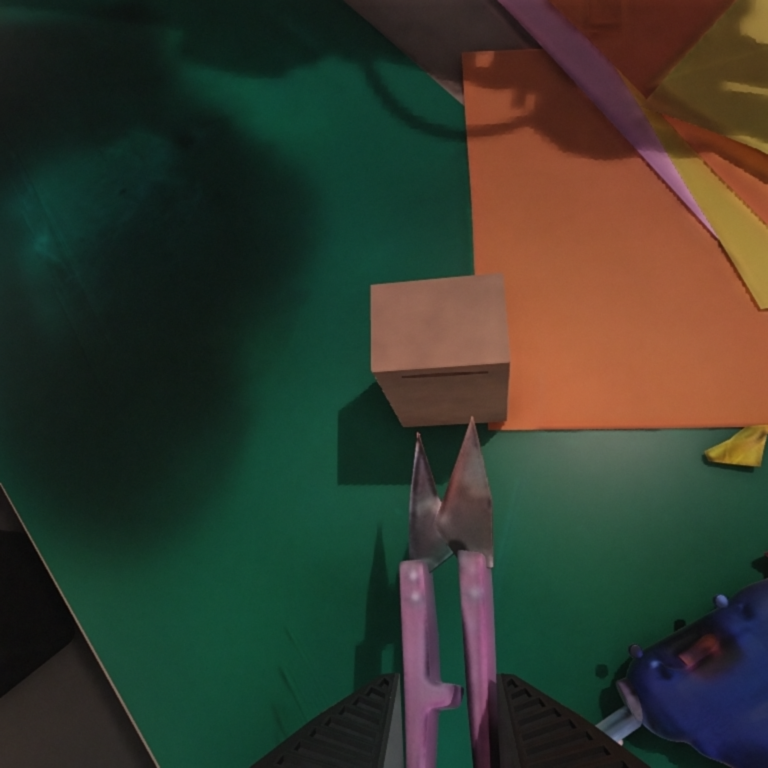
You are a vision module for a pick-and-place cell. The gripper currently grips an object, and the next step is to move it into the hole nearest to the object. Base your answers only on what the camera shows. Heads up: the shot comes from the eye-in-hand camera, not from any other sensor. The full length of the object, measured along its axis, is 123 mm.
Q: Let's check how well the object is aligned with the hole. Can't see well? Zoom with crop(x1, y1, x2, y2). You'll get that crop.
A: crop(270, 270, 730, 730)
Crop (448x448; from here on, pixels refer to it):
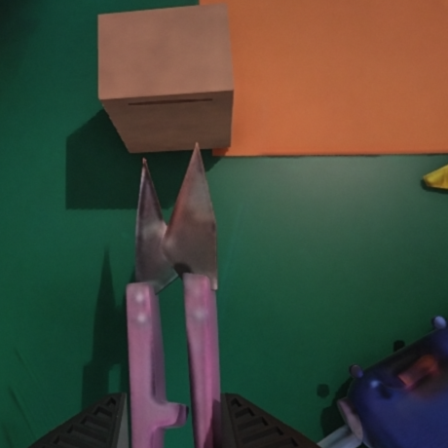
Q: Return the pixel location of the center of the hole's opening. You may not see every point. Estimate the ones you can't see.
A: (169, 101)
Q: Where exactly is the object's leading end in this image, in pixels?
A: (170, 150)
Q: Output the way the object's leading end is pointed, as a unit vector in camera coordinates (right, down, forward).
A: [0.01, -0.85, 0.53]
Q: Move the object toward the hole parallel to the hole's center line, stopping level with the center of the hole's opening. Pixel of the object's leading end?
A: (168, 102)
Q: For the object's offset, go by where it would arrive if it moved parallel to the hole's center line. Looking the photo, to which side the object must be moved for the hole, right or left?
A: Right
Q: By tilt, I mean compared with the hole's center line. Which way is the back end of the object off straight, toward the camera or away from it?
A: Toward the camera, by 13.2°.
